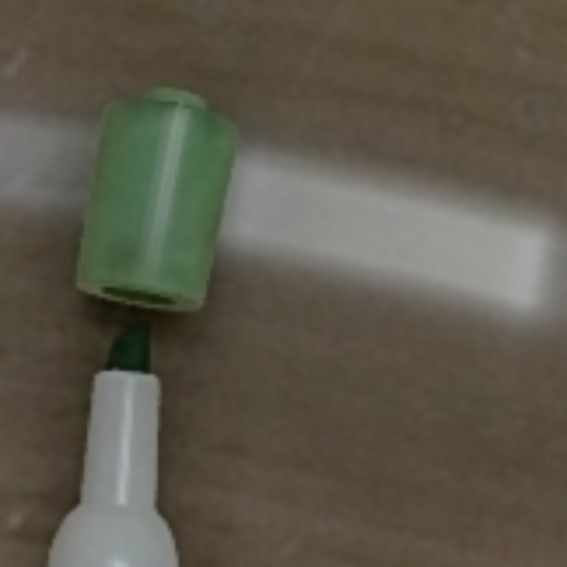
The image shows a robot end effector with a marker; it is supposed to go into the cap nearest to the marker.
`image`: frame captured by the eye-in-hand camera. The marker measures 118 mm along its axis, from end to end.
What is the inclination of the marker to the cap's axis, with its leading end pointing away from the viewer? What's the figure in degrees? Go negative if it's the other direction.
+4
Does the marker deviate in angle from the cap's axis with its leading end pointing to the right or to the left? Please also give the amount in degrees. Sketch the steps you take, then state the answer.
Leading end at [138, 323]
20 mm back along its center line: [126, 483]
If it were straight, that would be at [108, 481]
The difference has a component of 17.1 px to the right
At about 8.16 px/mm, that's 17.1 / 8.16 = 2.1 mm
Its tail end leans asin(2.1 / 20) = 6° that way, so its leading end points to the left
Answer: Left, 6°
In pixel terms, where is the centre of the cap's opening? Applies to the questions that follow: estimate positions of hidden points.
[138, 296]
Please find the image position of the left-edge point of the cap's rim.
[99, 289]
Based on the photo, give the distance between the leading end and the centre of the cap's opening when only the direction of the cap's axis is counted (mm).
3.2 mm
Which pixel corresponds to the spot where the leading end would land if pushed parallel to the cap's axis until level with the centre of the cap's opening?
[142, 299]
